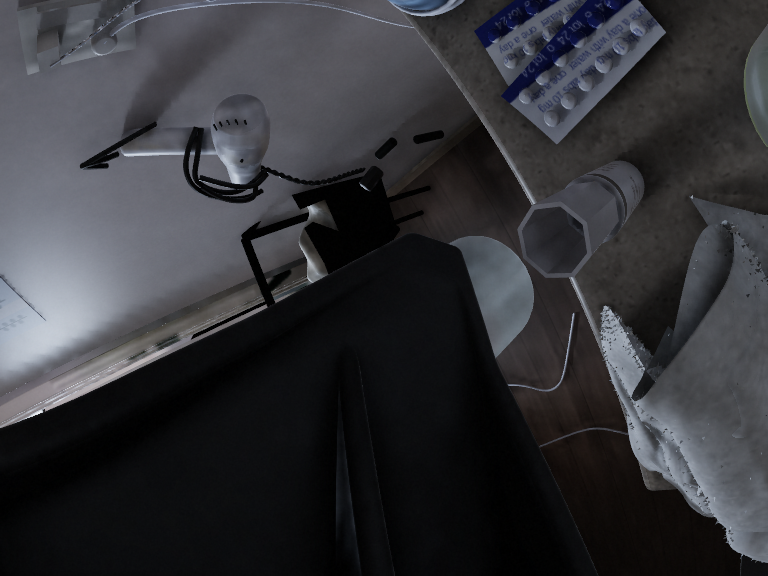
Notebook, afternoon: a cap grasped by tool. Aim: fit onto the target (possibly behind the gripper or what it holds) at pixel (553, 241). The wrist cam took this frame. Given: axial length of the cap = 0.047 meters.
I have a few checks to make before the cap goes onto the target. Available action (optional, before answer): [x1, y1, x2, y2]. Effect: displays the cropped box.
[430, 150, 660, 380]
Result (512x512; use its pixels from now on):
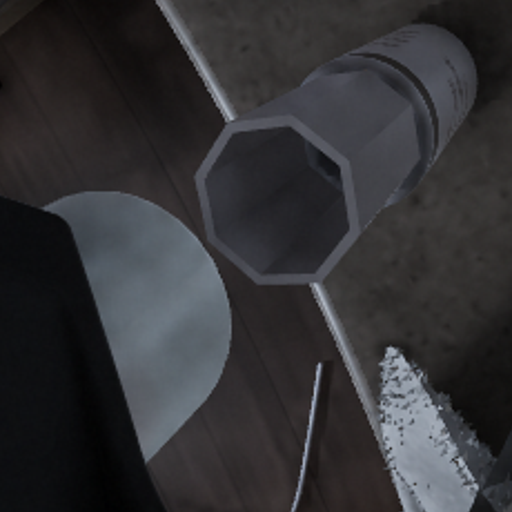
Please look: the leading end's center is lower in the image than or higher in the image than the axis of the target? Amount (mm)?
lower, 9.6 mm
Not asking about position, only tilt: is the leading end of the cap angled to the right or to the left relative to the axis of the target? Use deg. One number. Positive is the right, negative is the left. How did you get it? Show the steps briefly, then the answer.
Leading end at (124, 305)
10 mm back along its center line: (82, 337)
If it were straight, that would be at (80, 337)
The difference has a component of 1.6 px to the right
At about 8.03 px/mm, that's 1.6 / 8.03 = 0.2 mm
Its back end leans asin(0.2 / 10) = 1° that way, so its leading end points to the left
So: -1
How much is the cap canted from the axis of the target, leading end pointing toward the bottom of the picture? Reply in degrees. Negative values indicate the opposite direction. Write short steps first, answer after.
Leading end at (124, 305)
10 mm back along its center line: (82, 337)
If it were straight, that would be at (80, 337)
The difference has a component of 1.2 px toward the top of the picture
At about 7.54 px/mm, that's 1.2 / 7.54 = 0.2 mm
Its back end leans asin(0.2 / 10) = 1° that way, so its leading end points toward the bottom of the picture
So: +1
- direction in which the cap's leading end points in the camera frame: [0.68, -0.36, 0.64]
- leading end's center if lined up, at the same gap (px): (203, 259)
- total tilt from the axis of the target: 1 deg
